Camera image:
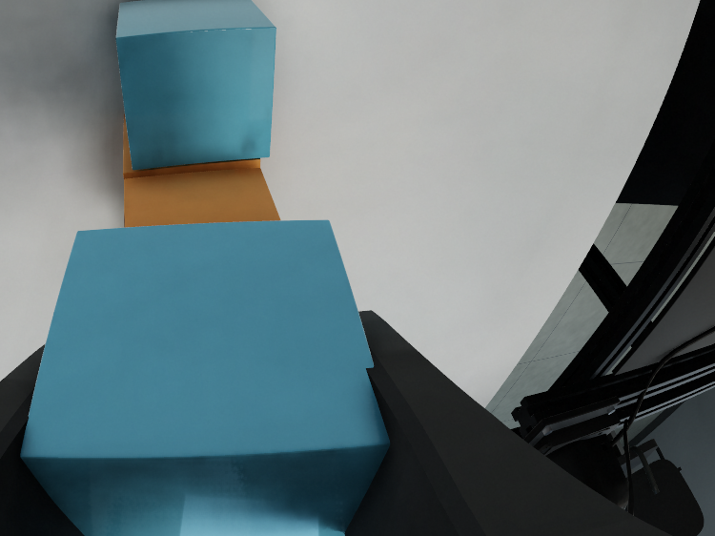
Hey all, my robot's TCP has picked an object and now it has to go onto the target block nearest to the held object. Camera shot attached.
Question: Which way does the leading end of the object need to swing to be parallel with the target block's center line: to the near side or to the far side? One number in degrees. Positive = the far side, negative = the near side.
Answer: -3.9
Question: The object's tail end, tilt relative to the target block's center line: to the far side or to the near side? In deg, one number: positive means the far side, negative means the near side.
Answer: -3.9
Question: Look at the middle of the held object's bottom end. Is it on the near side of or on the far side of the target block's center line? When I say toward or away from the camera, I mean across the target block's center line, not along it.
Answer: far side
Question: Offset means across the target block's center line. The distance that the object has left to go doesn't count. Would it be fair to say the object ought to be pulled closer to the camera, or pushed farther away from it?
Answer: pulled
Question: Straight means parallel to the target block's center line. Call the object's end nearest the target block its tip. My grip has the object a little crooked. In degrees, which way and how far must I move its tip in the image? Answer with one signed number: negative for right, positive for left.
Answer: 6.3°
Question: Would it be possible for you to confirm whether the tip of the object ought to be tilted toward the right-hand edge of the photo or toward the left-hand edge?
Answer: It ought to be tilted toward the left-hand edge.
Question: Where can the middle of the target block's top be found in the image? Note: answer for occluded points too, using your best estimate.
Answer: (199, 100)
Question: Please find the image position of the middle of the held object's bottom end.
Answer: (208, 312)
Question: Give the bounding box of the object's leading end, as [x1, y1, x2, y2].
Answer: [76, 218, 329, 381]
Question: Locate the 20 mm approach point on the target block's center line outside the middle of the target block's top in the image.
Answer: (209, 135)
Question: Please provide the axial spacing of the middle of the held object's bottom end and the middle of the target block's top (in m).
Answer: 0.064
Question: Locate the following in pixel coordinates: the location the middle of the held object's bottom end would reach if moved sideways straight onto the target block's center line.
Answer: (244, 261)
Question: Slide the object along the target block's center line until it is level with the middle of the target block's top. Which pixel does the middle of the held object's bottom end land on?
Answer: (177, 140)
